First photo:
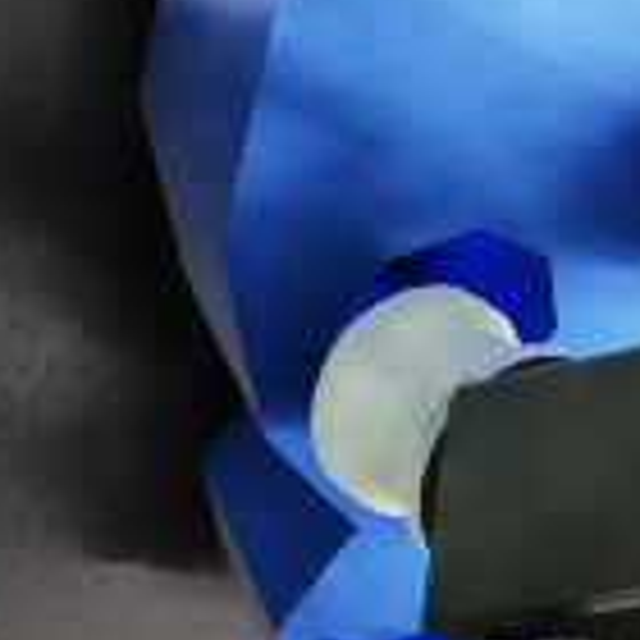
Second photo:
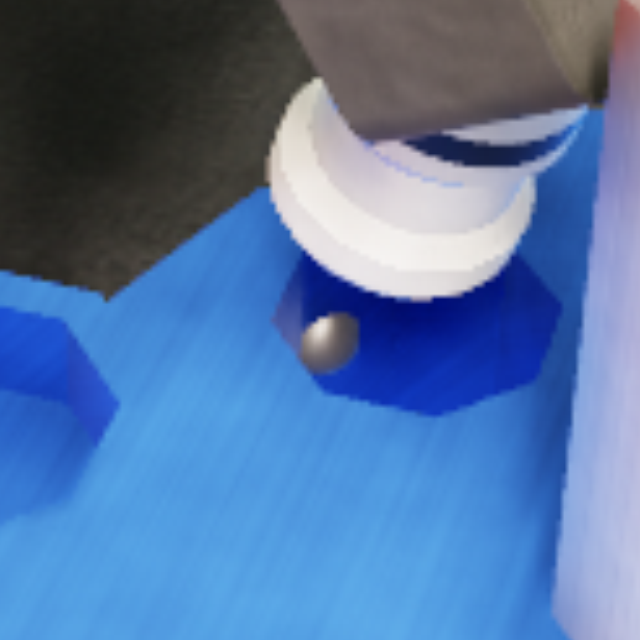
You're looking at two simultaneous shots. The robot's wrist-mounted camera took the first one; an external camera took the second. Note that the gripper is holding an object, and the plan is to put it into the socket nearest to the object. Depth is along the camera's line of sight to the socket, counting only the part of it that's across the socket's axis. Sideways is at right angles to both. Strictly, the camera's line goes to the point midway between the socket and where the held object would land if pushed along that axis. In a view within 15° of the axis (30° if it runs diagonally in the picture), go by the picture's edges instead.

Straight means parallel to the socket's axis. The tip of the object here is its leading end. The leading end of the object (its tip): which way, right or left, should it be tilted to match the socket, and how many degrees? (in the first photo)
Right, 17.0°
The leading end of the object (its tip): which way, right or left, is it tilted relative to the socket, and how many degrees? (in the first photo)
Left, 17.0°
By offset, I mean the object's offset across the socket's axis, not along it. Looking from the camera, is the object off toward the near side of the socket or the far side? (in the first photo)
Near side
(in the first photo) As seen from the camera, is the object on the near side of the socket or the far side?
near
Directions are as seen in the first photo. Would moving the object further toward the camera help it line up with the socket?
No
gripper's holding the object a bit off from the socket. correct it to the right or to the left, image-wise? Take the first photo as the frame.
to the right
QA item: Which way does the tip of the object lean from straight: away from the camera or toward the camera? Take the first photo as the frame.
The tip leans 3.8° away from the camera.
